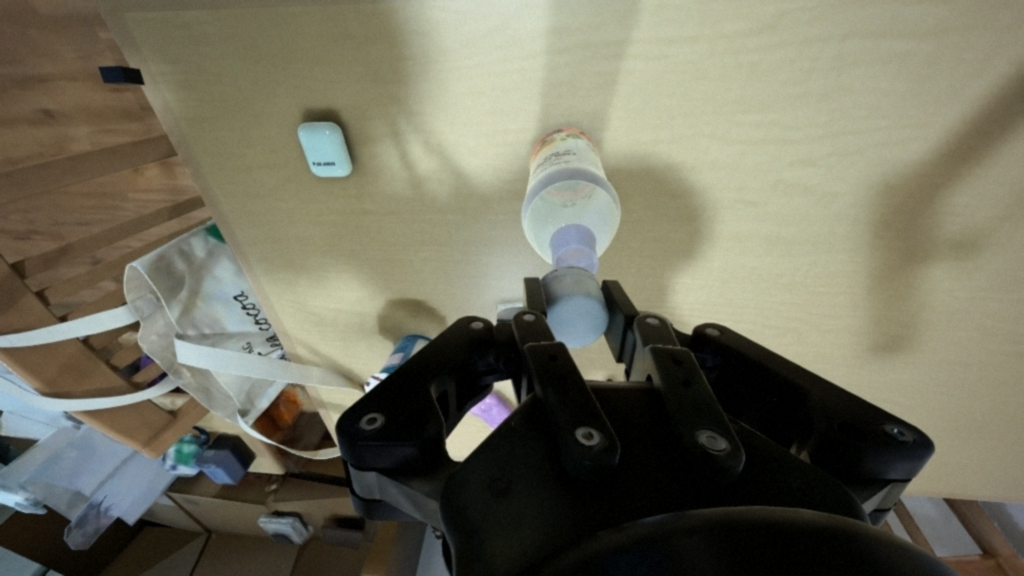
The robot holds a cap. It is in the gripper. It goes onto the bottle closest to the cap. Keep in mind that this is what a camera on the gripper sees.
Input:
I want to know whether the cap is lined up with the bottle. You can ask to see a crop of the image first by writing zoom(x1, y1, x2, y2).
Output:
zoom(520, 220, 670, 370)
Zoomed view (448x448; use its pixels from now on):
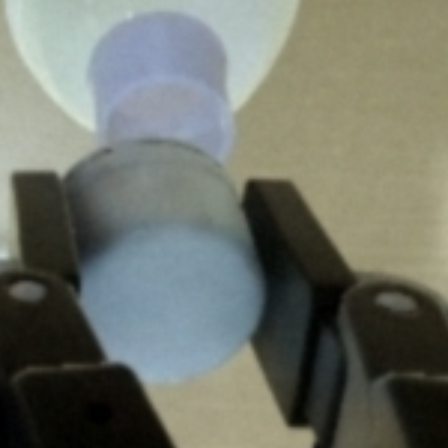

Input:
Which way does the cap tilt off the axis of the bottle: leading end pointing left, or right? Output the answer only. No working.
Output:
Left

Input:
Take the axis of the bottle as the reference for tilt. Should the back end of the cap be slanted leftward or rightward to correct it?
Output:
It should be slanted leftward.

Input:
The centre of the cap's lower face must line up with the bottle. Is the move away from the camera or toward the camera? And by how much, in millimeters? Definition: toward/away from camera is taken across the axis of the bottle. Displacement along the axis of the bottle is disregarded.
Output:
0.1 mm toward

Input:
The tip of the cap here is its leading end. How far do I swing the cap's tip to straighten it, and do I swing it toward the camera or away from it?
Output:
4°, toward the camera

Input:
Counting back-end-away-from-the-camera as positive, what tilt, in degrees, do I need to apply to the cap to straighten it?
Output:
4 degrees
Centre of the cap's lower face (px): (140, 219)
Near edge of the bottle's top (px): (160, 74)
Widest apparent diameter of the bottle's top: 138 px
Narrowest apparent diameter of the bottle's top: 116 px
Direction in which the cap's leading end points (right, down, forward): [0.00, -0.50, 0.87]
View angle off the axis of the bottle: 32 degrees
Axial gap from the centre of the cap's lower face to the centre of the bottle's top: 25.2 mm
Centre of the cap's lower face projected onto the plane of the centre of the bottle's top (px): (135, 138)
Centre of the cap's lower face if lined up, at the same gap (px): (173, 216)
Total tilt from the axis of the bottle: 7 degrees
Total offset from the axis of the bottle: 5.3 mm
